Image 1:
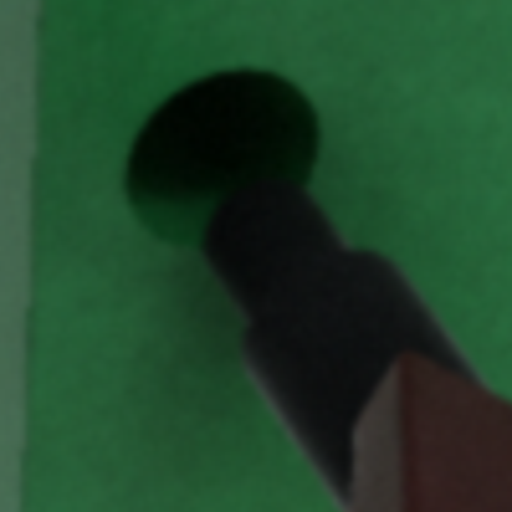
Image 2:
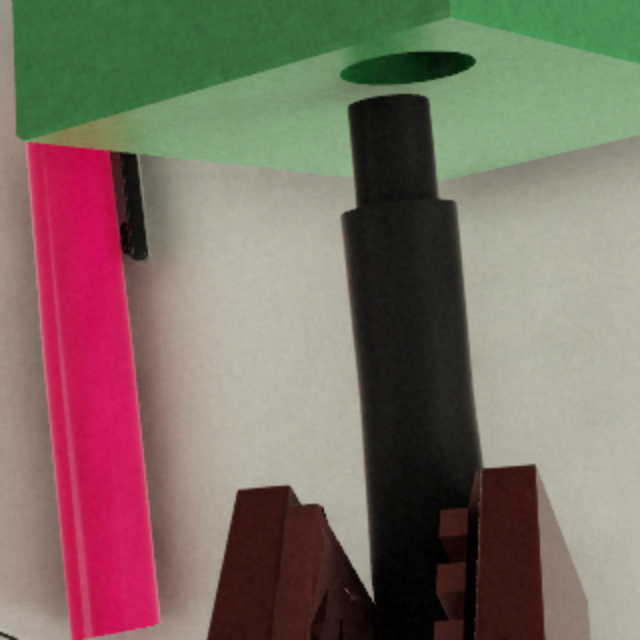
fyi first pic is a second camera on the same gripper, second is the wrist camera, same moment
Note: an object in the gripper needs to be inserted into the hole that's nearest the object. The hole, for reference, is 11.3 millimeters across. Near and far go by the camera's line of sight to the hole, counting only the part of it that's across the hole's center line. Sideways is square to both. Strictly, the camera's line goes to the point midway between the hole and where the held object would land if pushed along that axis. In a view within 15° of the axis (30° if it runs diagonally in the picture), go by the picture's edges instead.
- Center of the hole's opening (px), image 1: (224, 161)
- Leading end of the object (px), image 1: (260, 232)
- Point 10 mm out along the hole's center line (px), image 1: (299, 264)
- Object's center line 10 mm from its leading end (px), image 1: (336, 338)
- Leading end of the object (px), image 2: (388, 104)
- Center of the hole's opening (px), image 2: (408, 68)
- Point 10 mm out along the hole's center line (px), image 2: (420, 188)
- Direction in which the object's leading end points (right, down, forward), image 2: [-0.12, -0.94, 0.32]
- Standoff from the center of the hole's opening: 2.1 mm
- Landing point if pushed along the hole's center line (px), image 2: (386, 80)
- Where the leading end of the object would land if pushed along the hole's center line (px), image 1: (246, 212)

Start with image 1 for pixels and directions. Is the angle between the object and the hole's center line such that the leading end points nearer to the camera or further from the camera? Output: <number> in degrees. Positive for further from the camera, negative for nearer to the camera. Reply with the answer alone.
0

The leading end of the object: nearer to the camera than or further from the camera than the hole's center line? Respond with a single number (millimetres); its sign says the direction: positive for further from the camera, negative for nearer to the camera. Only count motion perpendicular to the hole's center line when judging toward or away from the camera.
3.9

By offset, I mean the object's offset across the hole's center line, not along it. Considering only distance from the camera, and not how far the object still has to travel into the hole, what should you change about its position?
Move it closer to the camera
